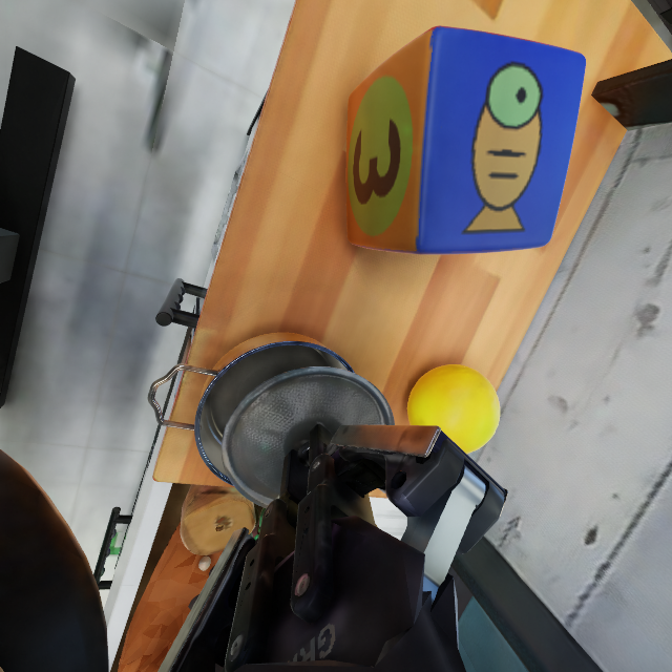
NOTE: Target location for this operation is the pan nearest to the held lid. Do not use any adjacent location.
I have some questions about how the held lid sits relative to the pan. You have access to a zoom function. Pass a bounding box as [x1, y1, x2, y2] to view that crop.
[160, 200, 560, 600]
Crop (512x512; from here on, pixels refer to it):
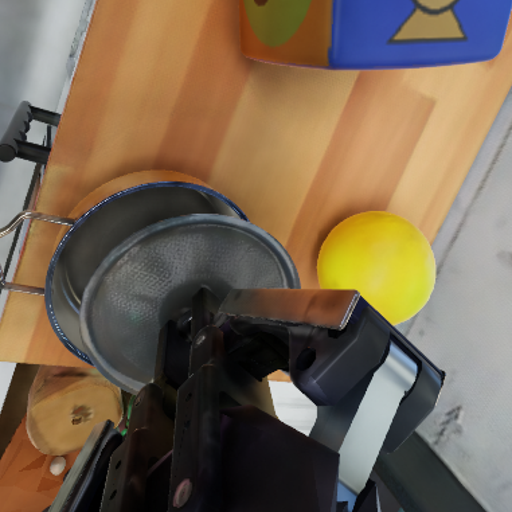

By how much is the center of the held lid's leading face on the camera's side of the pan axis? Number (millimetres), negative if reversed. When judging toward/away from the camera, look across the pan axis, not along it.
-13

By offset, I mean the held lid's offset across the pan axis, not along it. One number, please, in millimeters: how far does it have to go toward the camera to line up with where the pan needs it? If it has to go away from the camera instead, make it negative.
+13 mm

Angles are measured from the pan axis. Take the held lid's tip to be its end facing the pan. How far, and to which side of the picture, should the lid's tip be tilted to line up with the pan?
8° to the left

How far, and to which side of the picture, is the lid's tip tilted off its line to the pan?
8° to the right

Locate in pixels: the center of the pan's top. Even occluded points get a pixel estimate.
(162, 284)

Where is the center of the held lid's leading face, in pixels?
(195, 312)

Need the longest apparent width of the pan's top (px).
225 px

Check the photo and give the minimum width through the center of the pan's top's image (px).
184 px

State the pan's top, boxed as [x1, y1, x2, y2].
[43, 181, 261, 376]

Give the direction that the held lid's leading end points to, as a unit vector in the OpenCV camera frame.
[-0.21, -0.34, 0.92]

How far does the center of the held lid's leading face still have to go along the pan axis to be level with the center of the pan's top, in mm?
12 mm

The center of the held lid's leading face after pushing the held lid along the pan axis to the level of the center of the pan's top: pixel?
(188, 298)
